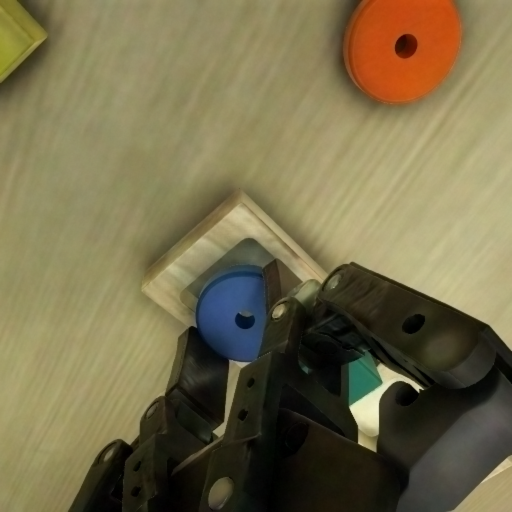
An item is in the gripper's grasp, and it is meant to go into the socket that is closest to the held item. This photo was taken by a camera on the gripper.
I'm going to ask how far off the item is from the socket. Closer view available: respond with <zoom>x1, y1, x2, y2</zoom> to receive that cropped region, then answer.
<zoom>90, 210, 360, 480</zoom>
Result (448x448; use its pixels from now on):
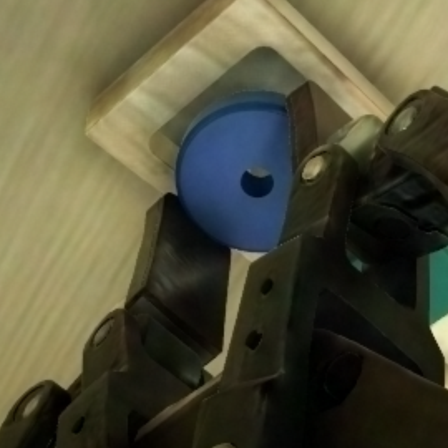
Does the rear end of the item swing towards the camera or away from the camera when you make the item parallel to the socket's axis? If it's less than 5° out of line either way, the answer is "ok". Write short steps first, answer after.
If it were straight, the item would be seen about 36° from end-on
It's seen about 26° from end-on
Its rear end leans 36 - 26 = 10° towards the camera, so its leading end points away from the camera
Answer: away
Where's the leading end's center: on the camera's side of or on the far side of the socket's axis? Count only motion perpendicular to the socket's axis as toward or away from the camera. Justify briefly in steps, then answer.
Leading end at (260, 162), socket at (258, 142)
Gap along the axis ≈ 6.0 mm
Pushed straight in, it lands at (258, 148)
Its miss has a component of 5.4 px away from the camera
Scale that way ≈ 3.43 px/mm
Offset = 5.4 / 3.43 = 1.6 mm
Answer: far side
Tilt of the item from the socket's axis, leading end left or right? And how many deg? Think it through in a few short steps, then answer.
Leading end at (260, 162)
10 mm back along its center line: (257, 182)
If it were straight, that would be at (263, 188)
The difference has a component of 5.7 px left
At about 4.45 px/mm, that's 5.7 / 4.45 = 1.3 mm
Its rear end leans asin(1.3 / 10) = 7° that way, so its leading end points right
Answer: right, 7°
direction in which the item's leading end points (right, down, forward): [0.06, -0.34, 0.94]
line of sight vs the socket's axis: 34°
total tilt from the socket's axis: 13°
